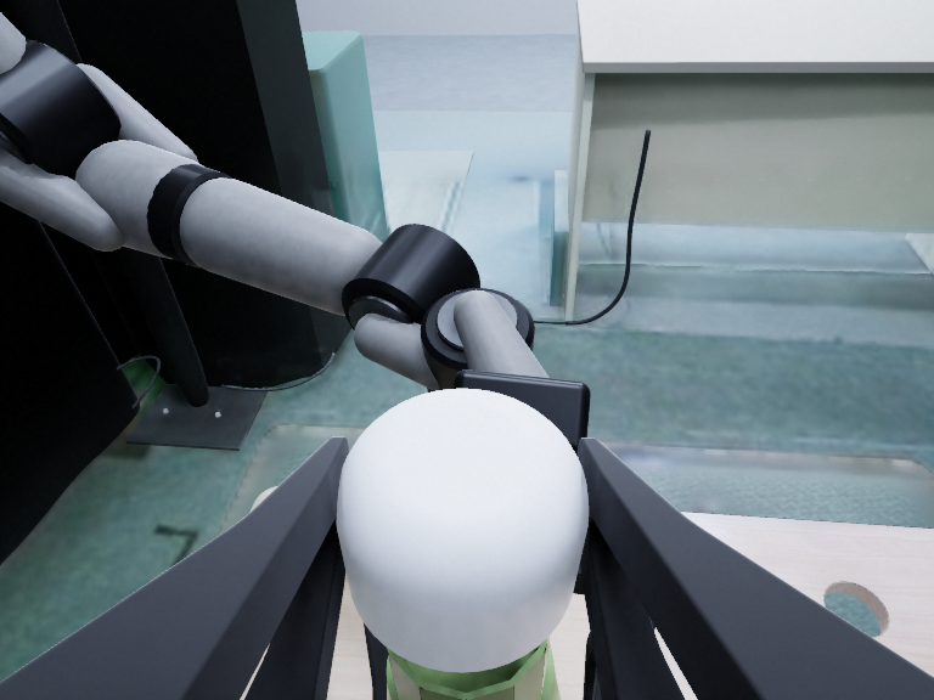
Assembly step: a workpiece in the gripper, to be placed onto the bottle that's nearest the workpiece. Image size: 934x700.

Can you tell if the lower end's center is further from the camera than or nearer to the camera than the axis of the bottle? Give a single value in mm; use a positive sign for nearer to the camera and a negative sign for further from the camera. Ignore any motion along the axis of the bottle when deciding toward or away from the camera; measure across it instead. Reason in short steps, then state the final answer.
Lower end at (461, 556), bottle at (466, 609)
Gap along the axis ≈ 24.2 mm
Pushed straight on, it lands at (466, 619)
Its miss has a component of 10.0 px nearer to the camera
Scale that way ≈ 4.41 px/mm
Offset = 10.0 / 4.41 = 2.3 mm
Answer: 2.3
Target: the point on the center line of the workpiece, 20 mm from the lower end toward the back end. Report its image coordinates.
(463, 493)
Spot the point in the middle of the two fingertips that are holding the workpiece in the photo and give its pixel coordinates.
(463, 462)
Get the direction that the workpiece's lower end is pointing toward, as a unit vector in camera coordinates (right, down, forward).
[-0.02, 0.75, 0.66]
